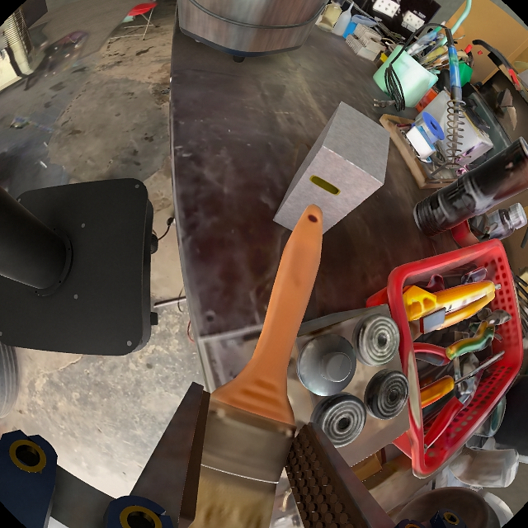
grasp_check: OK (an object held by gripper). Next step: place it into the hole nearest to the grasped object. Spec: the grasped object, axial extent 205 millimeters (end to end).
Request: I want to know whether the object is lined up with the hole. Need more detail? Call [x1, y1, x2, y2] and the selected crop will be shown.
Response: [230, 170, 380, 320]
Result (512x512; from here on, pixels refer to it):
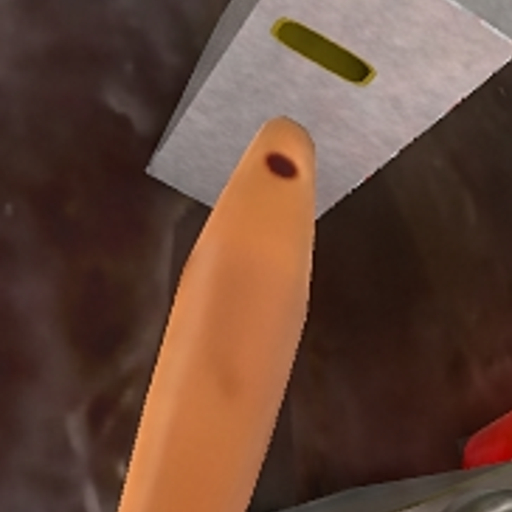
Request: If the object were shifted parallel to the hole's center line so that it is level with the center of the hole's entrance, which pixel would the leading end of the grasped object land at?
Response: (316, 58)
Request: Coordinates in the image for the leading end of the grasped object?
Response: (290, 125)
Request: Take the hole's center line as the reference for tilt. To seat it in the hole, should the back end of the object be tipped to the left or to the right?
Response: left
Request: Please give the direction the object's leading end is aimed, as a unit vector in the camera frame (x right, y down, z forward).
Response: [0.30, -0.75, 0.58]
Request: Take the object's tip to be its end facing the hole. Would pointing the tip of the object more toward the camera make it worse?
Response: No
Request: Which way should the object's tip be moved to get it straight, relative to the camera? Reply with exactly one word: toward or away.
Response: toward
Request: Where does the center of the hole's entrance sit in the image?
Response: (323, 52)
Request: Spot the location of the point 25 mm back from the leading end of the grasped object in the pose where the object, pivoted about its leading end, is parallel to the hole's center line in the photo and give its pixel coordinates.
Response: (250, 228)
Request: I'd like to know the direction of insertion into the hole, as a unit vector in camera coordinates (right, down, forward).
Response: [0.39, -0.86, 0.33]
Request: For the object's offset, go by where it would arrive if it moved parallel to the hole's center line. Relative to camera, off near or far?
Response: Far
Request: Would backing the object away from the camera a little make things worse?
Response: Yes
